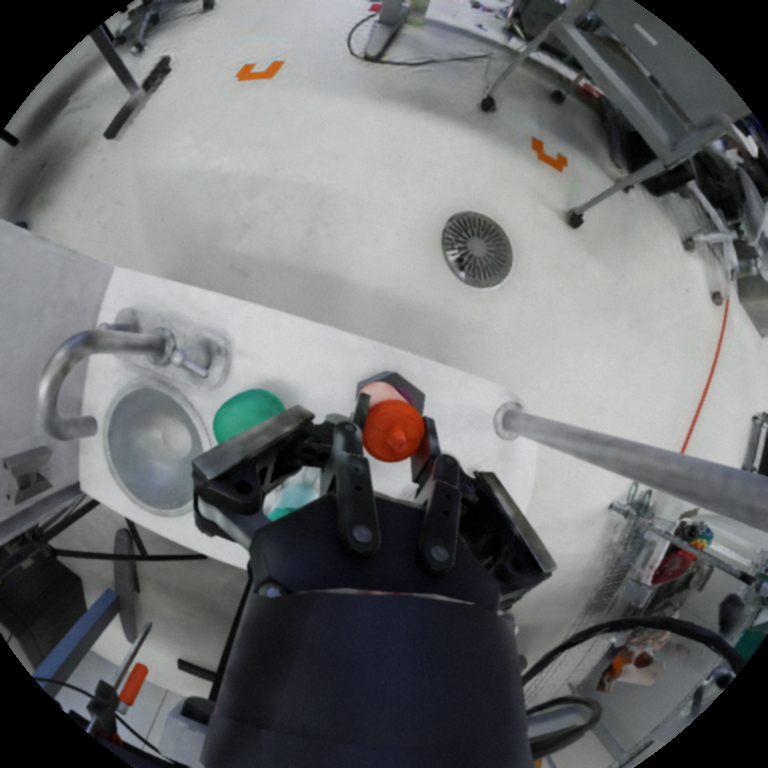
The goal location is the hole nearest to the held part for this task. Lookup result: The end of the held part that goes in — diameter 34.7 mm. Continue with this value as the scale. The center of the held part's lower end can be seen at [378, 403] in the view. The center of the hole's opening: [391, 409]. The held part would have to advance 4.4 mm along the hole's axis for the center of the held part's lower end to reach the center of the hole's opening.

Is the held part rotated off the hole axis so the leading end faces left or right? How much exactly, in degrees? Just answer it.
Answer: right, 1.2°
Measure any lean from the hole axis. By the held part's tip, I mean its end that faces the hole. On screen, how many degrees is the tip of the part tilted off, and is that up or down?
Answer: 3.5°, up
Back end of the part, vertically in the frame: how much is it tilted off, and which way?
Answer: 3.5°, down
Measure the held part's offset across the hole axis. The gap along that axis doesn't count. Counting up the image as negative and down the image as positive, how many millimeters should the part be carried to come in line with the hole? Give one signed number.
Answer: +6.2 mm
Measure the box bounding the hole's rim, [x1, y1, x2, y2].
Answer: [369, 387, 413, 431]
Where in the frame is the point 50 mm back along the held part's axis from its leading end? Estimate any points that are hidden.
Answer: [385, 417]
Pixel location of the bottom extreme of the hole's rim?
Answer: [391, 431]
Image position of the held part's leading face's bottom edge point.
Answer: [378, 424]
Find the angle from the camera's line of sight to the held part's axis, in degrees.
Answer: 11.8°
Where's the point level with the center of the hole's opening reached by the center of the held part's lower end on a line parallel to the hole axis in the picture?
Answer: [377, 402]
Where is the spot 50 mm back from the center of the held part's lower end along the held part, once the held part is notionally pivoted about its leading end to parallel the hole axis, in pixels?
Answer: [387, 412]
